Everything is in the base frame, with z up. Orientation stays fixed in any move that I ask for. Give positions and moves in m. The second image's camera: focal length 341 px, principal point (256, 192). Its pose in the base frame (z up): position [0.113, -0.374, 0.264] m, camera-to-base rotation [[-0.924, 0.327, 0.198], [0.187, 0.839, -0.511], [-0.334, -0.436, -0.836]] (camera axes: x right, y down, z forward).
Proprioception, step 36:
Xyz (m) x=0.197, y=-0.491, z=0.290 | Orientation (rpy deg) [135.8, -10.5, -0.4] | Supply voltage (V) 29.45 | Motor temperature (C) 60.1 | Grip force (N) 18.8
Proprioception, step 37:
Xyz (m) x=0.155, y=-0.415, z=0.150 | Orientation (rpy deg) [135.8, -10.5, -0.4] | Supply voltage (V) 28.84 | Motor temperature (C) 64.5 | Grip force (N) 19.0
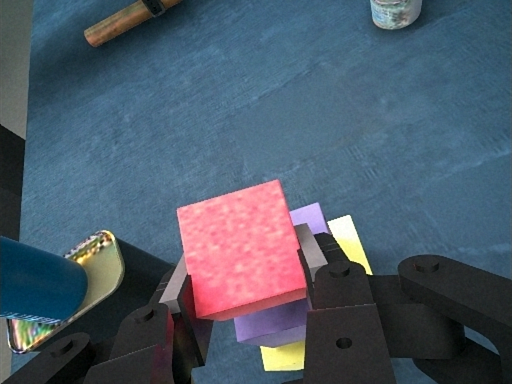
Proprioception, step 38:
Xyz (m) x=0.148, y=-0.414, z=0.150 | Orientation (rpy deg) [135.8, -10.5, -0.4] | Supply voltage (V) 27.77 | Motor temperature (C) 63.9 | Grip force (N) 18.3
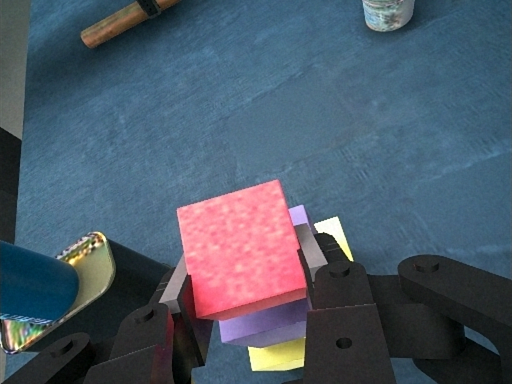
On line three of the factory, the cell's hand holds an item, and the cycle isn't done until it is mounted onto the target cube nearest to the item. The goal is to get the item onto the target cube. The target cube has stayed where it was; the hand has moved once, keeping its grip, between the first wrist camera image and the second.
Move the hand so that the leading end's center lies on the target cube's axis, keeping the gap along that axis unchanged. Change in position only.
x=0.001, y=-0.002, z=0.000

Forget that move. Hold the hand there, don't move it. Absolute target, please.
x=0.148, y=-0.414, z=0.150

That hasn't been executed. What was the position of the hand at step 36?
x=0.197, y=-0.491, z=0.290

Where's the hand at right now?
x=0.148, y=-0.414, z=0.150
